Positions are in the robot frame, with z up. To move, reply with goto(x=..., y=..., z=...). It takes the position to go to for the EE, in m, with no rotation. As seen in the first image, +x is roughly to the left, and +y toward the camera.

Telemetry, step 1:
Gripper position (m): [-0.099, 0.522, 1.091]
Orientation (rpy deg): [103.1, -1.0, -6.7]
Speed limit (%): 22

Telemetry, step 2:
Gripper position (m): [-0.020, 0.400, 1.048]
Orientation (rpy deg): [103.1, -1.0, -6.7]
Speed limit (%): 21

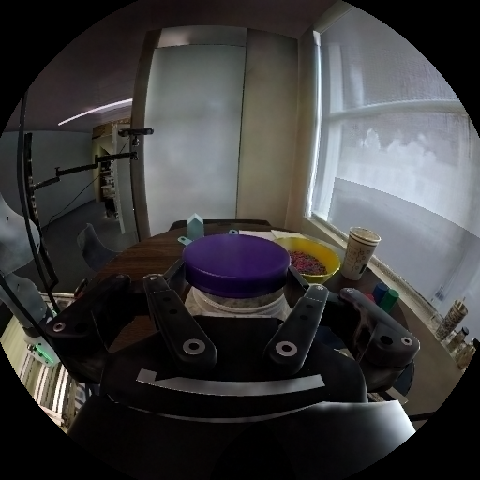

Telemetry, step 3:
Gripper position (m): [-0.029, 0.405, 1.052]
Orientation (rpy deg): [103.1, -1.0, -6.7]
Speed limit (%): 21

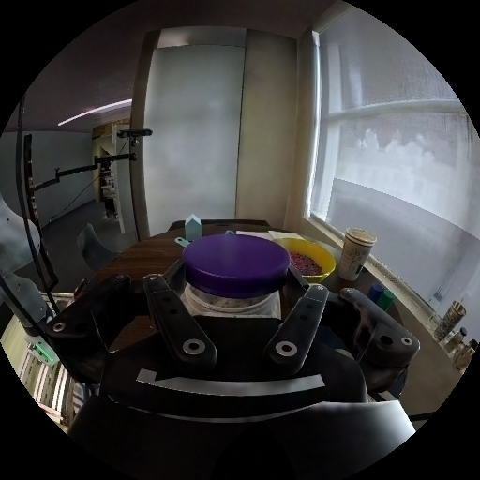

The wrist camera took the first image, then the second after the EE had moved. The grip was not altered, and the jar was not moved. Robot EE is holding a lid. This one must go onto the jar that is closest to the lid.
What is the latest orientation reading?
[103.1, -1.0, -6.7]
